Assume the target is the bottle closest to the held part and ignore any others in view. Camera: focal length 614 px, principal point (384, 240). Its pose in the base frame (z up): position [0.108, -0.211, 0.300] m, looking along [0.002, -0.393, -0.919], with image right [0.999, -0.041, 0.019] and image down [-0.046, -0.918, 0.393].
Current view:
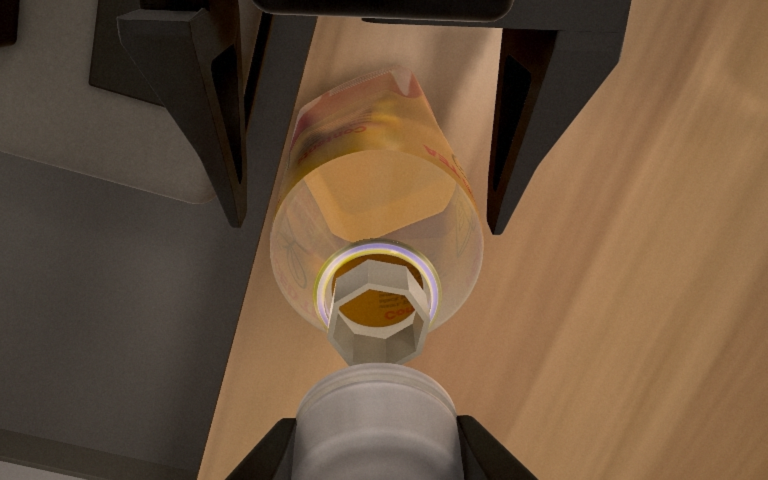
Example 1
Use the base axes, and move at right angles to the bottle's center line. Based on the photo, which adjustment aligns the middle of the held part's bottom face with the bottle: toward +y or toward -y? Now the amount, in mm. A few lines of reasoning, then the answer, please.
Move to the right ≈ 0.7 mm, along [1.00, -0.03, 0.00]
Move further from the camera ≈ -2.3 mm, along [-0.03, -1.00, 0.00]
y: 0.7 × -0.03 + -2.3 × -1.0 = 2.3 mm
Answer: +y, 2.3 mm
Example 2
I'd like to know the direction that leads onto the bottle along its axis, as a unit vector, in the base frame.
[0.00, 0.00, -1.00]
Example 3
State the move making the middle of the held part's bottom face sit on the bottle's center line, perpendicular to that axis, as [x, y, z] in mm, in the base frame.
[0.8, 2.3, 0.0]
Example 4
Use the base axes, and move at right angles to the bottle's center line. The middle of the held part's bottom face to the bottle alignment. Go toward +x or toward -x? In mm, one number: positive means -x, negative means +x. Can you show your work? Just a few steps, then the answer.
Move to the right ≈ 0.7 mm, along [1.00, -0.03, 0.00]
Move further from the camera ≈ -2.3 mm, along [-0.03, -1.00, 0.00]
x: 0.7 × 1.0 + -2.3 × -0.03 = 0.8 mm
Answer: -0.8
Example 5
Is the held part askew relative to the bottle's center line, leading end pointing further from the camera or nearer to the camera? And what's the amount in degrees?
nearer, 5 degrees
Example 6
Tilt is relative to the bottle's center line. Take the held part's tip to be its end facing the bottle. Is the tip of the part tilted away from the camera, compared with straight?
No
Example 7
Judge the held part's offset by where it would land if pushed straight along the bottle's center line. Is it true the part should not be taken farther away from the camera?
Yes
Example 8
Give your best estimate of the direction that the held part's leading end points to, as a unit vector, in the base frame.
[-0.01, 0.09, -1.00]
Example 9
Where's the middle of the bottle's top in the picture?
(378, 329)
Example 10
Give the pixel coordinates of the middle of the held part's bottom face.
(376, 426)
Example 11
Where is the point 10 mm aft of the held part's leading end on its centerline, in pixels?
(377, 469)
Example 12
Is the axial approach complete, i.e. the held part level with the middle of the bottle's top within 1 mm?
no
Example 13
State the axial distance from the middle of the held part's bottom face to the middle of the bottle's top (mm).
30.0 mm
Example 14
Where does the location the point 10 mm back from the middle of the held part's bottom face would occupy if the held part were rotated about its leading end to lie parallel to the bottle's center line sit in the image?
(376, 465)
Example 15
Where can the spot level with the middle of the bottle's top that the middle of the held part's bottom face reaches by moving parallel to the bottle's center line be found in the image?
(375, 338)
